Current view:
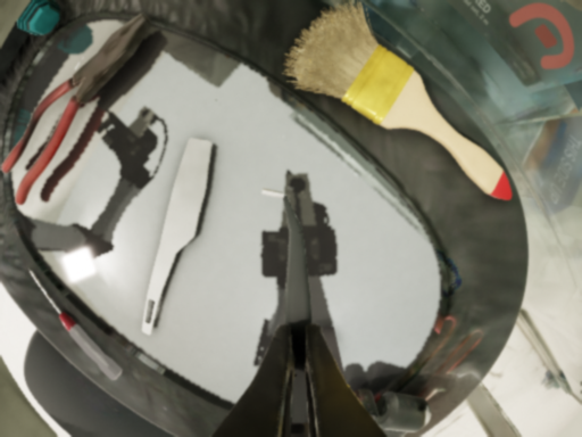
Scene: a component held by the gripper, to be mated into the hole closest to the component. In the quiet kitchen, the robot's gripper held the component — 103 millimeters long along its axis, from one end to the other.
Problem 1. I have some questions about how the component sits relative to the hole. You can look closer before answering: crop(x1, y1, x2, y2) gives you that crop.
crop(240, 317, 360, 437)
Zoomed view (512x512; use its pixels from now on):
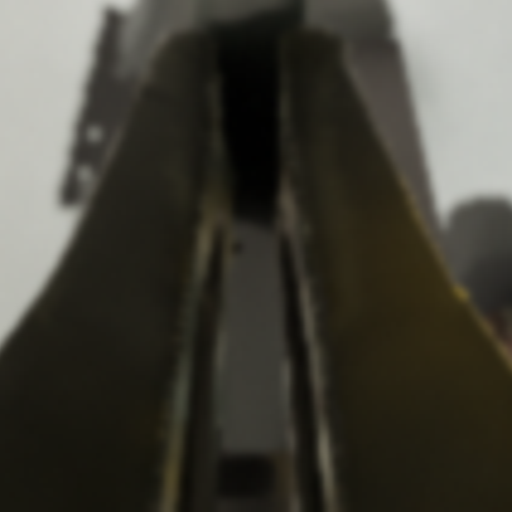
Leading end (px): x=256, y=445
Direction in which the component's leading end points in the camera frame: [0.03, 0.99, 0.16]
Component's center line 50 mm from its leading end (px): x=246, y=79
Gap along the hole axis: 6.4 mm
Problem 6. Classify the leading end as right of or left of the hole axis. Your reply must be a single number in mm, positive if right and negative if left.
4.2
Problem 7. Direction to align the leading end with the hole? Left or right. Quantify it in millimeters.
Left, 4.2 mm
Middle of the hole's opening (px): x=217, y=477
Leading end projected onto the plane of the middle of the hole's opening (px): x=256, y=478
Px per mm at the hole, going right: 9.1
